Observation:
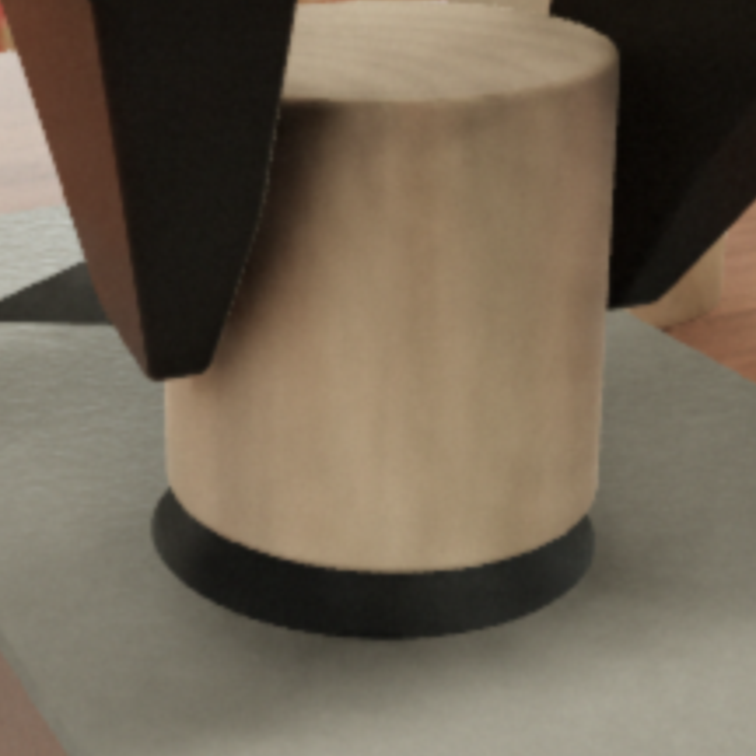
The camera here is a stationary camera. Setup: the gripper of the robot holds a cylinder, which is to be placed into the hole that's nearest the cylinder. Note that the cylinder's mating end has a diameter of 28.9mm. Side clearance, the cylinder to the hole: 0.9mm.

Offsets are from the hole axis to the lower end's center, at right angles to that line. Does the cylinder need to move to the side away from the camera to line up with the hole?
Yes
